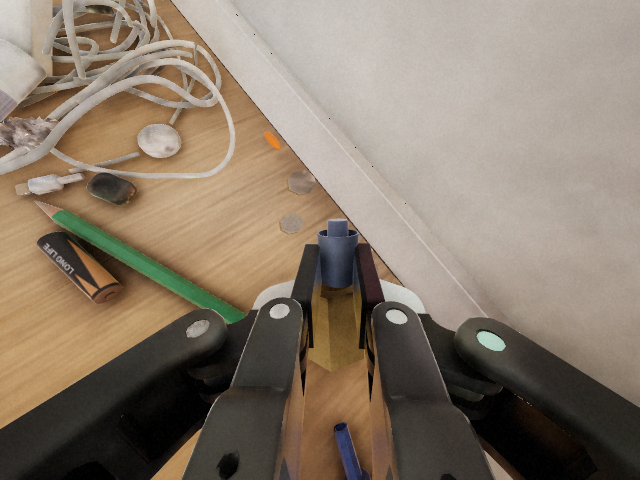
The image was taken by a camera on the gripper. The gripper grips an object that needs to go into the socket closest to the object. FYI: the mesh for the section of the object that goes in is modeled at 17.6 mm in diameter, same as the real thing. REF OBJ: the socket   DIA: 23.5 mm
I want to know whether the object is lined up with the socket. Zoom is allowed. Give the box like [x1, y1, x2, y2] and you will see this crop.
[260, 190, 450, 380]
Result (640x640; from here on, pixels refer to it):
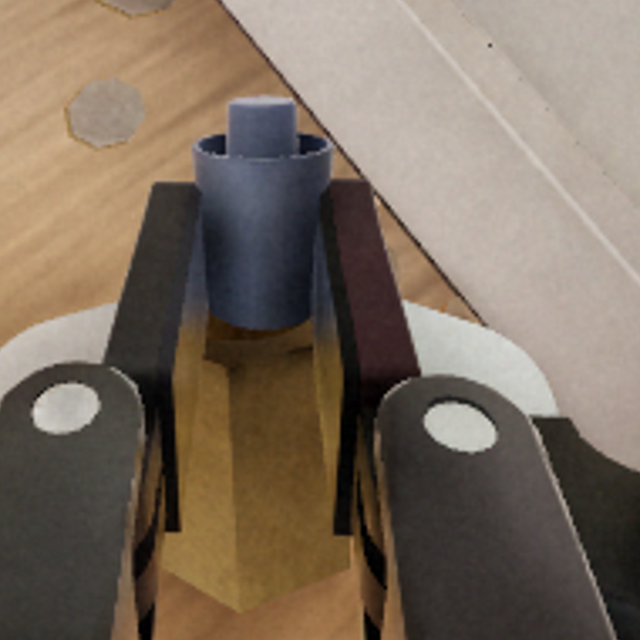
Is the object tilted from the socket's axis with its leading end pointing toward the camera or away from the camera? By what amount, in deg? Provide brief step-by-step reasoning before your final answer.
If it were straight, the object would be seen about 64° from end-on
It's seen about 66° from end-on
Its back end leans 66 - 64 = 2° away from the camera, so its leading end points toward the camera
So: Toward, 2°
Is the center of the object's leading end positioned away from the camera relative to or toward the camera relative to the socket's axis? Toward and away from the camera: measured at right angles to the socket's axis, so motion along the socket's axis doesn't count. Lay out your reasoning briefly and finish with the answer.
Leading end at (262, 305), socket at (239, 304)
Gap along the axis ≈ 7.2 mm
Pushed straight in, it lands at (264, 353)
Its miss has a component of 48.7 px toward the camera
Scale that way ≈ 3.17 px/mm
Offset = 48.7 / 3.17 = 15.4 mm
So: Toward
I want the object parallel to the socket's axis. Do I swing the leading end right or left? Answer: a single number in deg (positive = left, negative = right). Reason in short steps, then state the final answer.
Leading end at (262, 305)
20 mm back along its center line: (261, 163)
If it were straight, that would be at (257, 164)
The difference has a component of 4.3 px right
At about 7.74 px/mm, that's 4.3 / 7.74 = 0.6 mm
Its back end leans asin(0.6 / 20) = 2° that way, so its leading end points left
So: -2
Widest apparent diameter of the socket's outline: 148 px
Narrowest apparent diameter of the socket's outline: 66 px
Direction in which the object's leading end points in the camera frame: [0.03, 0.97, 0.24]
